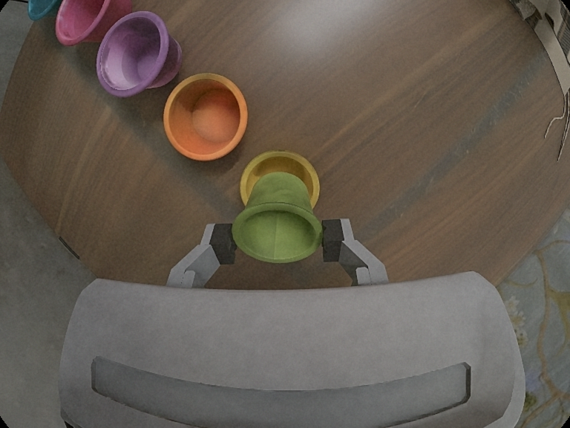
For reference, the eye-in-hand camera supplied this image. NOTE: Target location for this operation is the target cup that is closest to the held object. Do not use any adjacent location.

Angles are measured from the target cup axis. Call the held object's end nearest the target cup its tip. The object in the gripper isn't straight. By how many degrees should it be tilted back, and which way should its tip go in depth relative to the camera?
19°, tip away from the camera
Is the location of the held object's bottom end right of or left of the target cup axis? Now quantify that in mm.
Right, 1 mm
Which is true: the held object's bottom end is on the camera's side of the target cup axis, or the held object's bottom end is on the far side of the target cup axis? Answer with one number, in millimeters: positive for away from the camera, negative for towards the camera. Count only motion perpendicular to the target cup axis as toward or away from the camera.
0
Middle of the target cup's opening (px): (279, 190)
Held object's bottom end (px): (280, 194)
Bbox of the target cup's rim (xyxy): [245, 157, 313, 220]
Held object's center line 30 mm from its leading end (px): (277, 228)
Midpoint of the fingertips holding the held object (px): (277, 227)
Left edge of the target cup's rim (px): (245, 187)
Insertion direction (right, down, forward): [0.00, -0.42, 0.91]
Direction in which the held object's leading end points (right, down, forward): [0.02, -0.70, 0.72]
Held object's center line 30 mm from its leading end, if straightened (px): (278, 213)
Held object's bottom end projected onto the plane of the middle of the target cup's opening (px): (280, 189)
